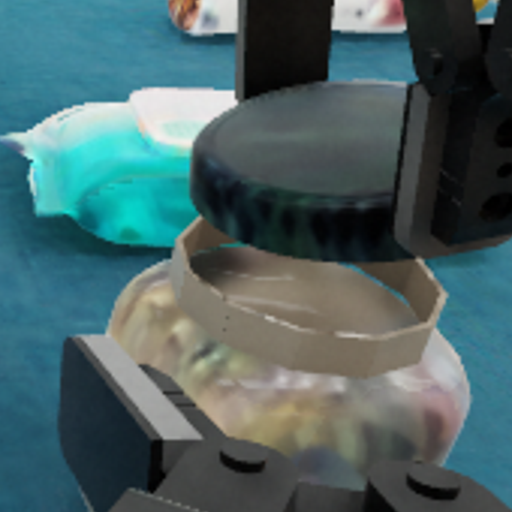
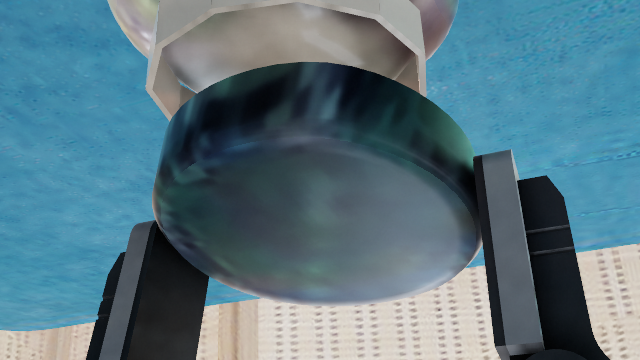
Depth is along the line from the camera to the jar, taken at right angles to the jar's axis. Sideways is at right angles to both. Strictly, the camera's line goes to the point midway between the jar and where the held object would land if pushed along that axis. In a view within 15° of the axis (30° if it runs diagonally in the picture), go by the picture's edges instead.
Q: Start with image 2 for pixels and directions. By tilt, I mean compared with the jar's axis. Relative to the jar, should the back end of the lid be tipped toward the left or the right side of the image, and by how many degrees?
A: Toward the right side, 4 degrees
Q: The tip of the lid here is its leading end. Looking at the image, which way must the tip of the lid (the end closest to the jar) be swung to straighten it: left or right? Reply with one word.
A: left
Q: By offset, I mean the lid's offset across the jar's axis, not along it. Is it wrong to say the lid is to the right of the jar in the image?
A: No
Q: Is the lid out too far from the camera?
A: Yes
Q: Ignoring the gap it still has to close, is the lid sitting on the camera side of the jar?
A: No
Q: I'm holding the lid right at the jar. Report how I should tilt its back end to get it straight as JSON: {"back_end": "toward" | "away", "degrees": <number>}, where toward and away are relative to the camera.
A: {"back_end": "away", "degrees": 10}
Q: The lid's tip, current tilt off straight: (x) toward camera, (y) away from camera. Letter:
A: y
